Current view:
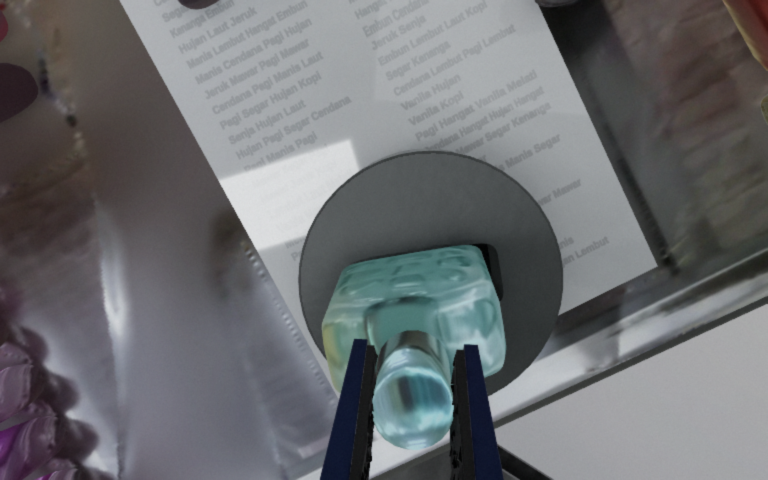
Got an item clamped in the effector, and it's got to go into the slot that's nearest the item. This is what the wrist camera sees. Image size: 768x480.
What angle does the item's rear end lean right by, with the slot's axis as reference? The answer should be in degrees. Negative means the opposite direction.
-1.0

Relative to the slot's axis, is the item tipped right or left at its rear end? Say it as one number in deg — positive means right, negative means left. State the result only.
-1.0
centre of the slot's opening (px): [429, 284]
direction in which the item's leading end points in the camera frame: [0.05, -0.25, 0.97]
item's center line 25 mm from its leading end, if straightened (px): [415, 298]
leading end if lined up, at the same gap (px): [430, 286]

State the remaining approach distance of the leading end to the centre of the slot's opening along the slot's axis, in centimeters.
Hard to tell from nearly end-on: about 0.00 to 0.80 cm. A look from the side would settle it.

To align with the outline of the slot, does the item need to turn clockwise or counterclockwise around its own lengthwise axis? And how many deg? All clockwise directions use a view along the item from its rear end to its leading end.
0.3 degrees clockwise
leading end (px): [414, 283]

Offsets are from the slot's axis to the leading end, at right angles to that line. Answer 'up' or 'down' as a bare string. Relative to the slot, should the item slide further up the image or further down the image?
down

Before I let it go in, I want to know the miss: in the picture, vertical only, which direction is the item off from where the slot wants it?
Up

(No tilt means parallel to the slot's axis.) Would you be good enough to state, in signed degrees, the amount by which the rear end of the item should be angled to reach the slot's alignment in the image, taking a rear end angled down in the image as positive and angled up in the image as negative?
-5.3°

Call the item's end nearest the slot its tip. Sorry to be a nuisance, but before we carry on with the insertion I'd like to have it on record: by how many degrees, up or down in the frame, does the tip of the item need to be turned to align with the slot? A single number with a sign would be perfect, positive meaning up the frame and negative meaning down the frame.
-5.3°
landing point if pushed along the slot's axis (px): [414, 282]
